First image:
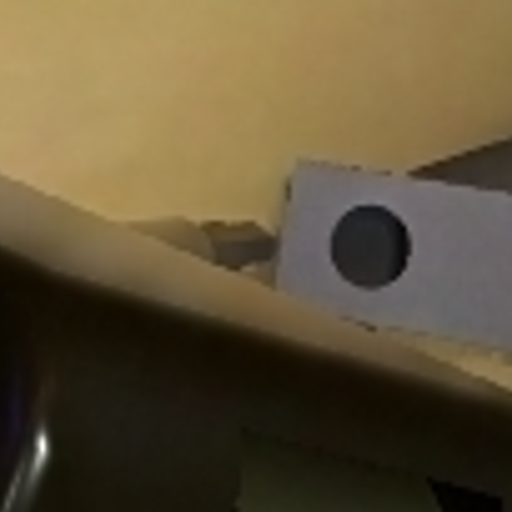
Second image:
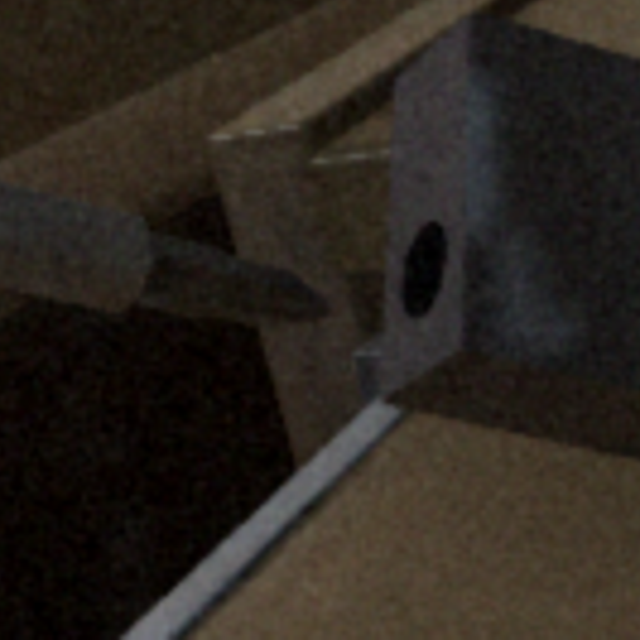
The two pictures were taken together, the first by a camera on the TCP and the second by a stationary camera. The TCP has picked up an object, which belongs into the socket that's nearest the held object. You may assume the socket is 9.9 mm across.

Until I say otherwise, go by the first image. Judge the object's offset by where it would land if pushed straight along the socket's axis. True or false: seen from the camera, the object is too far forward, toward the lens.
False

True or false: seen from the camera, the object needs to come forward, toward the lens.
True

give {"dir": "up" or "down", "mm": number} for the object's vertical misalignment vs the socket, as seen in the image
{"dir": "down", "mm": 1.4}

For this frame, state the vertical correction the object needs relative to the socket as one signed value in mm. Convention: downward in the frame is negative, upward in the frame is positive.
+1.4 mm

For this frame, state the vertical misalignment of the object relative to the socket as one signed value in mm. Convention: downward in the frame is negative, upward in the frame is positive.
-1.4 mm

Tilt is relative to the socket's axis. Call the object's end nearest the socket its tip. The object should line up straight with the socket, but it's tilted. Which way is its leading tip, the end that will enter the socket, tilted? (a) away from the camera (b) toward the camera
b

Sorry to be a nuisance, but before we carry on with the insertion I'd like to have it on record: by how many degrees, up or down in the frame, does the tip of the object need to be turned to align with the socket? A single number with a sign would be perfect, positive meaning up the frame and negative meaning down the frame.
-8°

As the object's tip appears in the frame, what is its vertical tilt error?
Tip tilted up
